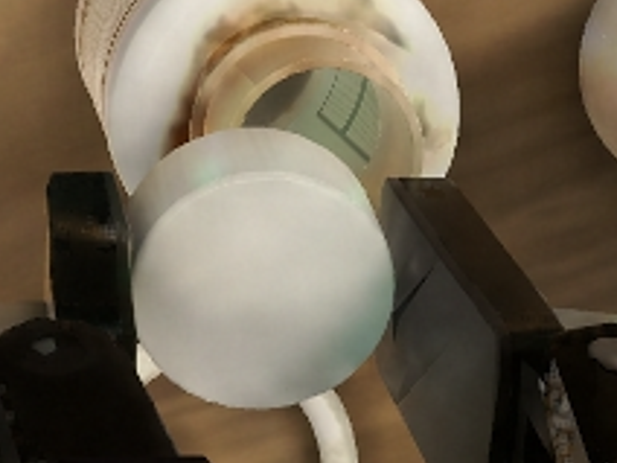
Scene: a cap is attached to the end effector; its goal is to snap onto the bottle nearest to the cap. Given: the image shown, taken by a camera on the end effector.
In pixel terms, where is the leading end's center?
(245, 244)
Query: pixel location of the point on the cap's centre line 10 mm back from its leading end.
(260, 289)
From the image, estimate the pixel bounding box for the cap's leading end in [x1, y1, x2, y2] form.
[117, 125, 374, 358]
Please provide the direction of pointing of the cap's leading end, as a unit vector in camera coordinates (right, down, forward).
[0.03, -0.30, 0.95]
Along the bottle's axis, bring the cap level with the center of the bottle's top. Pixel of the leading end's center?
(240, 236)
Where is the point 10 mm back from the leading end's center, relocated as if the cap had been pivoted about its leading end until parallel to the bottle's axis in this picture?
(262, 273)
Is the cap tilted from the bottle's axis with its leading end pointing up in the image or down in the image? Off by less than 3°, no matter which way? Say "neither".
up
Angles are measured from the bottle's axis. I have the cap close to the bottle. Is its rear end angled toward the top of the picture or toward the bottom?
Bottom
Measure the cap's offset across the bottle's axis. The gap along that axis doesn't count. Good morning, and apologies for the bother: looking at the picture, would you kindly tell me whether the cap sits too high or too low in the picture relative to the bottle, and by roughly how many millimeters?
Too low, by 8.9 mm
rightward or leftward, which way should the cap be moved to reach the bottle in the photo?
rightward
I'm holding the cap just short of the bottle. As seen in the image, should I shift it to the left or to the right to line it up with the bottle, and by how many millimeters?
To the right, 8.7 mm
